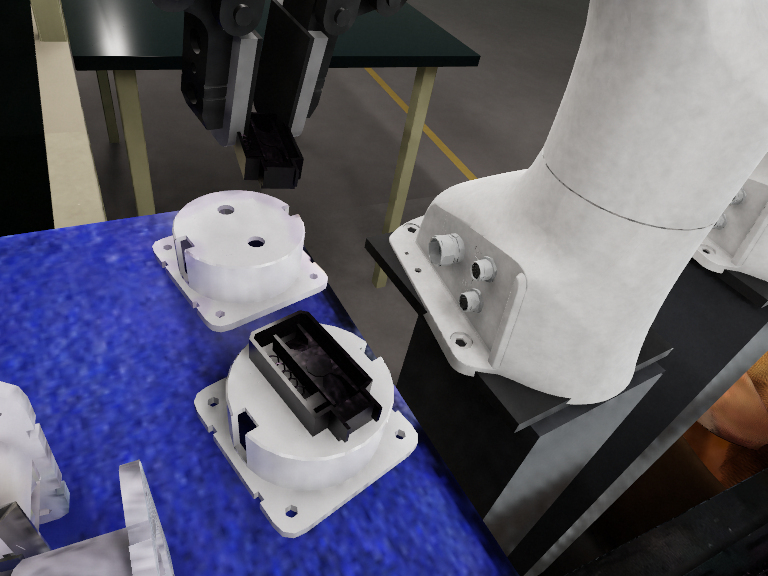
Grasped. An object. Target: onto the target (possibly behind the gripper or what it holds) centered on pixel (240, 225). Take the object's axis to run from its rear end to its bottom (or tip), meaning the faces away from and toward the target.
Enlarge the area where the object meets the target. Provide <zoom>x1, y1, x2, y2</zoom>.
<zoom>110, 90, 390, 370</zoom>
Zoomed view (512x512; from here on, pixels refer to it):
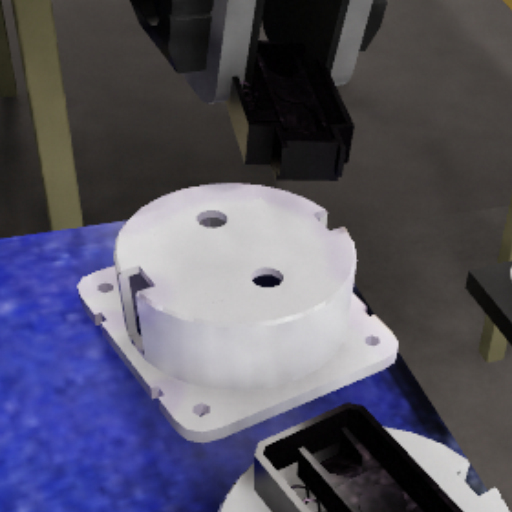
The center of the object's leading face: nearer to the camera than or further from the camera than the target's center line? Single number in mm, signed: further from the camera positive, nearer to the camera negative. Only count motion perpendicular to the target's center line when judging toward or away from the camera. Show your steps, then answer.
Bottom at (283, 126), target at (238, 247)
Gap along the axis ≈ 18.0 mm
Pushed straight on, it lands at (281, 211)
Its miss has a component of 37.7 px further from the camera
Scale that way ≈ 3.25 px/mm
Offset = 37.7 / 3.25 = 11.6 mm
So: 11.6
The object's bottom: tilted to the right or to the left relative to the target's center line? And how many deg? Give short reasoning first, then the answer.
Bottom at (283, 126)
10 mm back along its center line: (289, 73)
If it were straight, that would be at (284, 73)
The difference has a component of 4.8 px to the right
At about 6.1 px/mm, that's 4.8 / 6.1 = 0.8 mm
Its rear end leans asin(0.8 / 10) = 5° that way, so its bottom points to the left
So: left, 5°
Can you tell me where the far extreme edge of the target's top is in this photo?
(241, 181)
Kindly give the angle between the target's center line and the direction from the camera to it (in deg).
53°
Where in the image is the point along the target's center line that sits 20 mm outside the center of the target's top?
(237, 149)
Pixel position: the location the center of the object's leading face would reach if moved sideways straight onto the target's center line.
(237, 159)
